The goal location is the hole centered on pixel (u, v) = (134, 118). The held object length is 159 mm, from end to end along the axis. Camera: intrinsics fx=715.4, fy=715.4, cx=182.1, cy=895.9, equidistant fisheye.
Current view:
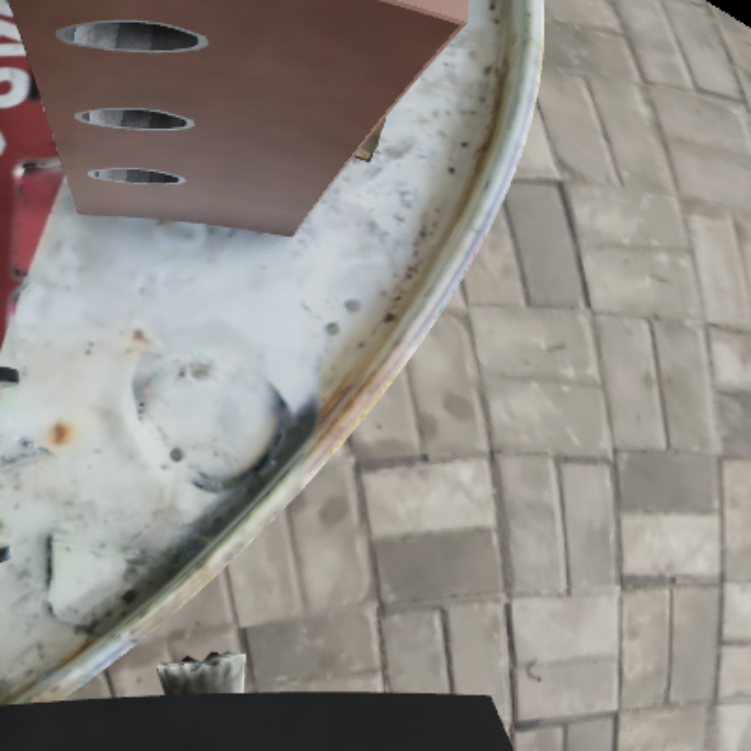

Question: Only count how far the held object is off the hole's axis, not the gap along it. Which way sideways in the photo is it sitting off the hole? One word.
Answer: right
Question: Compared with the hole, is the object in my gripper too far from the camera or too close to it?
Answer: It's too close to the camera.
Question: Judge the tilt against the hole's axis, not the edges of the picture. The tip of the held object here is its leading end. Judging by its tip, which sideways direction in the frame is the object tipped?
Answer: Left
